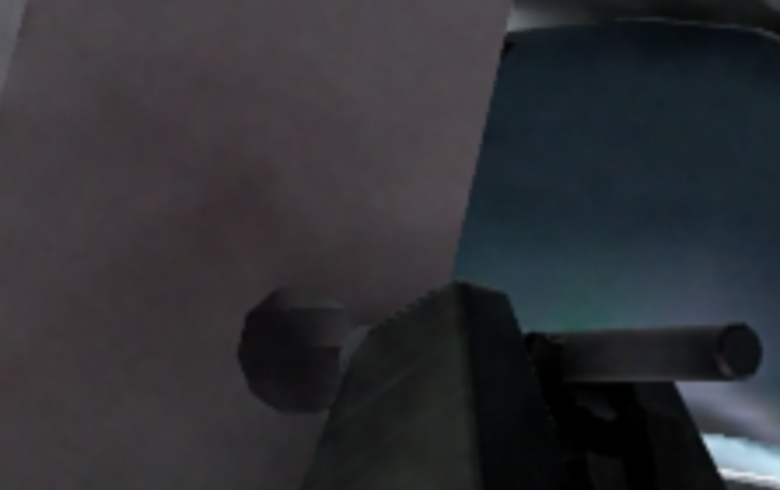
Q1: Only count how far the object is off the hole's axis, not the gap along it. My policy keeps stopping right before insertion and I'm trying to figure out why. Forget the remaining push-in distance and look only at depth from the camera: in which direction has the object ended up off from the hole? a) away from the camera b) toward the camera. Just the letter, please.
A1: a

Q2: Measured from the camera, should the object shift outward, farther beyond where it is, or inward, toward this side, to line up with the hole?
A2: Inward
